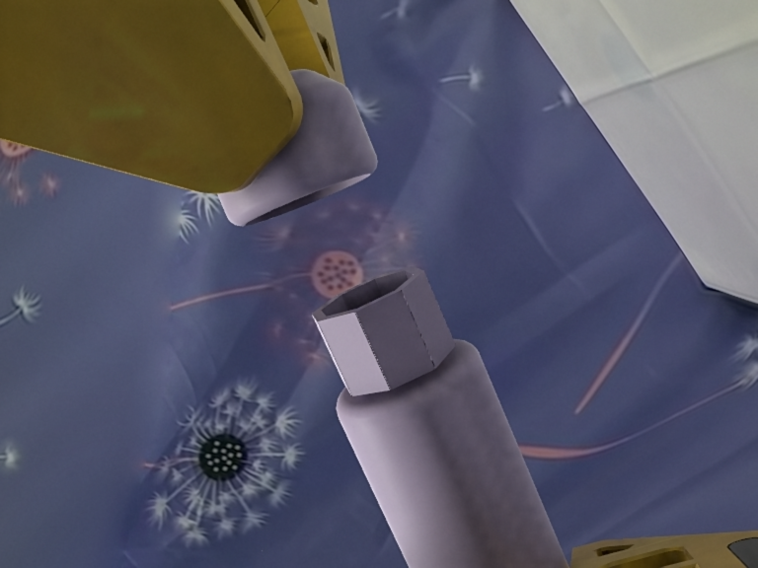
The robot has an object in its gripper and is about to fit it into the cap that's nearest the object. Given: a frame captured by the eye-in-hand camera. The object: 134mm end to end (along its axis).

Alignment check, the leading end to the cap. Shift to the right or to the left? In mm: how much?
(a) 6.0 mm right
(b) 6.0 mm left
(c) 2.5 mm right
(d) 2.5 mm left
d
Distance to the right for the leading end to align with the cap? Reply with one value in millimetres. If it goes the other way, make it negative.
-2.5
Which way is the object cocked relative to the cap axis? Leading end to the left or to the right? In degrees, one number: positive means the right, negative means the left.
-2
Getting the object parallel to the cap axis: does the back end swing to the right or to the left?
left
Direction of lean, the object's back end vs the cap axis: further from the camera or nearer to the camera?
further
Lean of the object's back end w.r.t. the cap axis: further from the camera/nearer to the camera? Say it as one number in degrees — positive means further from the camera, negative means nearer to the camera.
7
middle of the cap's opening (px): [307, 199]
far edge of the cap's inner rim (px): [310, 202]
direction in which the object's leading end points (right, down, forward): [-0.40, -0.90, -0.20]
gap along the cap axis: 14.7 mm
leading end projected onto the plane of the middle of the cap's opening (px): [324, 192]
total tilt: 7 degrees
